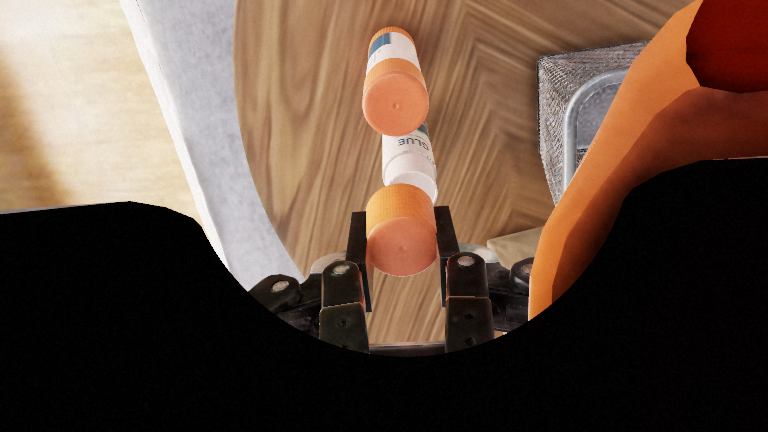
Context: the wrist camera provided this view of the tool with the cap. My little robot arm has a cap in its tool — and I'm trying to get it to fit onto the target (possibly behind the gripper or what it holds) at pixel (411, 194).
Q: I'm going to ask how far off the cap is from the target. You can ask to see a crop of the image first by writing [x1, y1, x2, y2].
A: [300, 90, 490, 280]
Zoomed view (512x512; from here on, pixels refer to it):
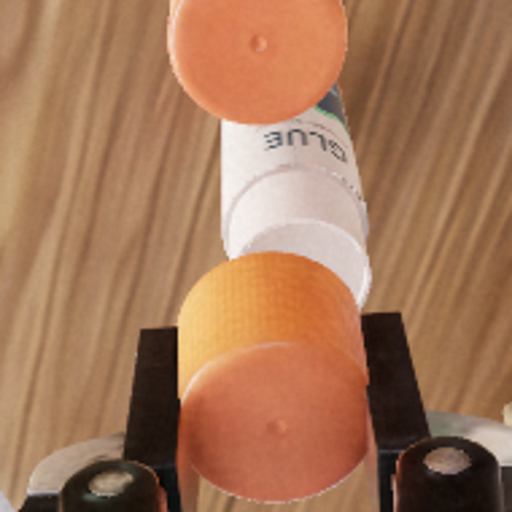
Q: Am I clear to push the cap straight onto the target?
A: No. Move the cap 6 mm right and 7 mm to the far side. Then push it straight on.
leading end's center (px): (269, 332)
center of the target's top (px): (300, 281)
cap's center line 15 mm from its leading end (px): (273, 388)
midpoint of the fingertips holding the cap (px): (274, 377)
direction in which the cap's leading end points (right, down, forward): [-0.01, -0.52, 0.85]
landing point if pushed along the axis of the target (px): (264, 246)
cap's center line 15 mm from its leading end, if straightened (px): (273, 387)
